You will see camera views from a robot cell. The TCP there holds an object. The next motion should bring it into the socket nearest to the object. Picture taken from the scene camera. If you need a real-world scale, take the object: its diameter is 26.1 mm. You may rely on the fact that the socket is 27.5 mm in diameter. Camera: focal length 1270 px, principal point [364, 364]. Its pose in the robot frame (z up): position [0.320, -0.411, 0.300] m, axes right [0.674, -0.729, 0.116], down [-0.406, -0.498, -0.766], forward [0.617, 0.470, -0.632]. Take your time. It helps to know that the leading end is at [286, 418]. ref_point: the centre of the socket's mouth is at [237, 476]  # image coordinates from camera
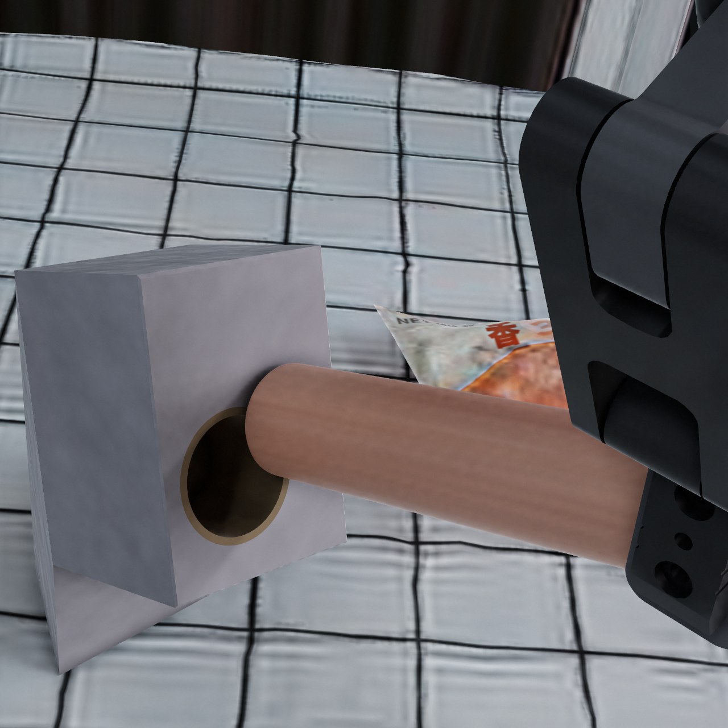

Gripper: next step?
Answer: Swing the object's tail end 2° up in the image, pivoting on its leading end. Shift the object 15 mm down in the image and 10 mm towards the camera. Then guide it straight in.
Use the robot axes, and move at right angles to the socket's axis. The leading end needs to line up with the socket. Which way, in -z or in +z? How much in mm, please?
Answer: 6 mm -z
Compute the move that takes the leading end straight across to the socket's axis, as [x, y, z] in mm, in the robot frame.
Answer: [-16.5, -3.1, -5.7]
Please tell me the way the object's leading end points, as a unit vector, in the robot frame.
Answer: [0.00, 0.90, -0.44]
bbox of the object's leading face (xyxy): [242, 362, 327, 474]
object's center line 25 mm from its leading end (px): [363, 435]
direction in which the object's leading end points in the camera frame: [-0.70, -0.11, 0.70]
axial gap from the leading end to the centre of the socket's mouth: 2 mm
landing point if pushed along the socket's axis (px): [282, 418]
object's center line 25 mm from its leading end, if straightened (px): [362, 430]
